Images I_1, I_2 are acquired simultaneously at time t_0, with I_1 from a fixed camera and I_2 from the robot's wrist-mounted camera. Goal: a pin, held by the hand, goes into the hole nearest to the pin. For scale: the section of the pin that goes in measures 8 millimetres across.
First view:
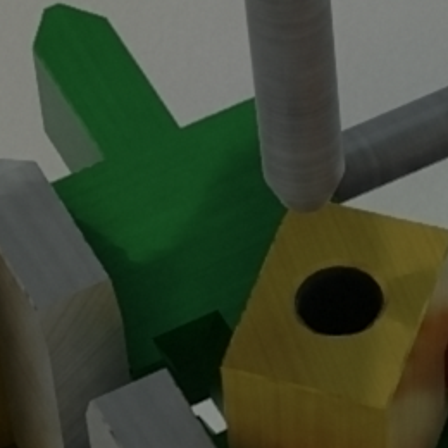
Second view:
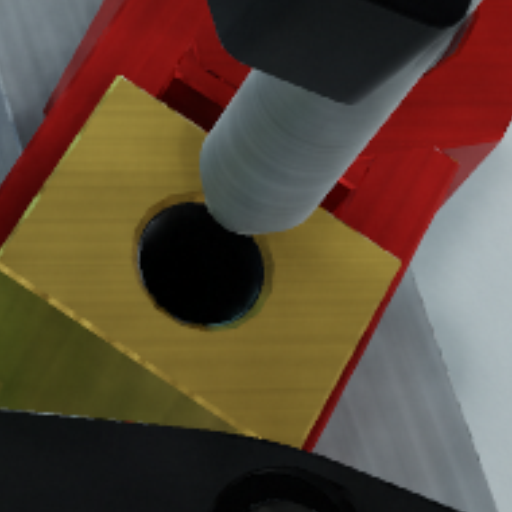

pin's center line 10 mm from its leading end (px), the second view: (291, 130)
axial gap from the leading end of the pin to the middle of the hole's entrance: 14.8 mm

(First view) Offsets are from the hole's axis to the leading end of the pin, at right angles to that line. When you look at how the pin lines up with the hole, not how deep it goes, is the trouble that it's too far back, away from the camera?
Yes
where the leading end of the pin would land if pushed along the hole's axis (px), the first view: (310, 286)
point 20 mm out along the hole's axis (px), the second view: (299, 130)

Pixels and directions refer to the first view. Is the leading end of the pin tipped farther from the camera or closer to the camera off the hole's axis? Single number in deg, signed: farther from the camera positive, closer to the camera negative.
-1

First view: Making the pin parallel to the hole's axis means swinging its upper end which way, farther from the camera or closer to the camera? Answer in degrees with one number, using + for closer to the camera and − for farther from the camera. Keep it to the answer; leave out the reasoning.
1
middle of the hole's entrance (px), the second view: (202, 262)
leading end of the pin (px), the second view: (241, 198)
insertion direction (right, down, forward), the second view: [-0.28, 0.55, 0.78]
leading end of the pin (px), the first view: (306, 194)
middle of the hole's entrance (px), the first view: (338, 298)
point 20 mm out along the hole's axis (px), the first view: (333, 173)
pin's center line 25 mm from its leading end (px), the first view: (289, 21)
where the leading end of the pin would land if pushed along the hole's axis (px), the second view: (173, 291)
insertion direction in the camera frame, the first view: [0.04, 0.55, 0.83]
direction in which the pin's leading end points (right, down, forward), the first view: [0.06, 0.56, 0.82]
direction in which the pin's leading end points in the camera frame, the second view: [-0.27, 0.53, 0.80]

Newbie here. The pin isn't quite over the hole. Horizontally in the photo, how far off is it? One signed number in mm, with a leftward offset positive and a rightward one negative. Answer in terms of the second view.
+2.1 mm

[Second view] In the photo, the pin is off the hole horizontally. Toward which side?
The left side
